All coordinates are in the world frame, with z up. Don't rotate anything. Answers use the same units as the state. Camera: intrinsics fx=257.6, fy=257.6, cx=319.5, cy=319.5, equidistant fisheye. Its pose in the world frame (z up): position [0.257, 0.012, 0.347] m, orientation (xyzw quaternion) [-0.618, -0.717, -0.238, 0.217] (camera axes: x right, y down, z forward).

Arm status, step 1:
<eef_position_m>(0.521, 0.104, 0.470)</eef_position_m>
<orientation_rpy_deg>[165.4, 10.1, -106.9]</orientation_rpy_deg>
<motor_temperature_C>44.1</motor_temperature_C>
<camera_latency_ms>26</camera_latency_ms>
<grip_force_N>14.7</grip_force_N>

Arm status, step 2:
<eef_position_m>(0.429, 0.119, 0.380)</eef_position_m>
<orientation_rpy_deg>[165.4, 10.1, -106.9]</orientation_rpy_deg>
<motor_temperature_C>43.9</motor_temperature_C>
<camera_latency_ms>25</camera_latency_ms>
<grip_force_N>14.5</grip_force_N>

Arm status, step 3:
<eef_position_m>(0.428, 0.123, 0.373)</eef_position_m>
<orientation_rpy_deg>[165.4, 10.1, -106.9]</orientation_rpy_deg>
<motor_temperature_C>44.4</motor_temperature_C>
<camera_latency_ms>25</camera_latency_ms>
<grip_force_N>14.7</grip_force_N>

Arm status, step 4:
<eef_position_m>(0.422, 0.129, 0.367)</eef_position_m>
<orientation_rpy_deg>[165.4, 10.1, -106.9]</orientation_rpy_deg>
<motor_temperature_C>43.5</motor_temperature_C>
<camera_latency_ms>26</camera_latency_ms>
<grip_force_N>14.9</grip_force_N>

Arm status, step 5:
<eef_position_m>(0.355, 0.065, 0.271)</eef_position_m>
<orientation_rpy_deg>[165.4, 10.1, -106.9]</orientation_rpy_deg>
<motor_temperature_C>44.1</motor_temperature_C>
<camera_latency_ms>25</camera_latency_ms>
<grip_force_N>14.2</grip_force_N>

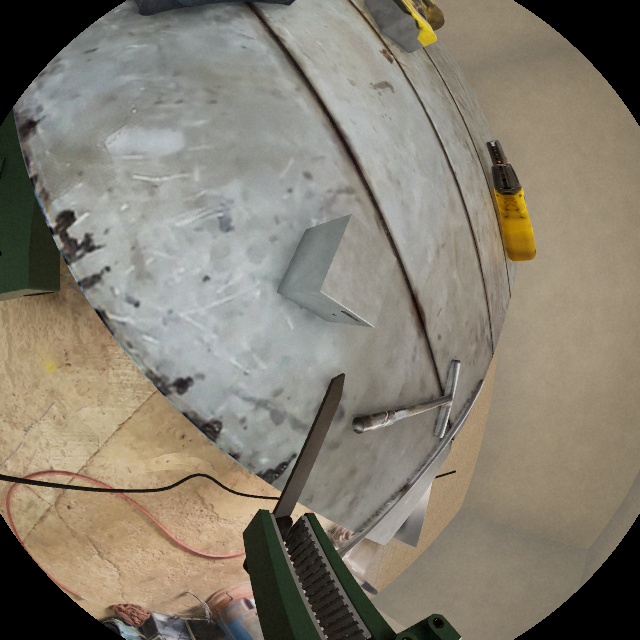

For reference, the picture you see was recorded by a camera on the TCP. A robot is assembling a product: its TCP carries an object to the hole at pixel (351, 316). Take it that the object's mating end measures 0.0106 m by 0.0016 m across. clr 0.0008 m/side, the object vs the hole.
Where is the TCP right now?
(0.355, 0.065, 0.271)
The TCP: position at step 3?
(0.428, 0.123, 0.373)
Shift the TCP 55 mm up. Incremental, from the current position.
(0.000, 0.000, 0.055)
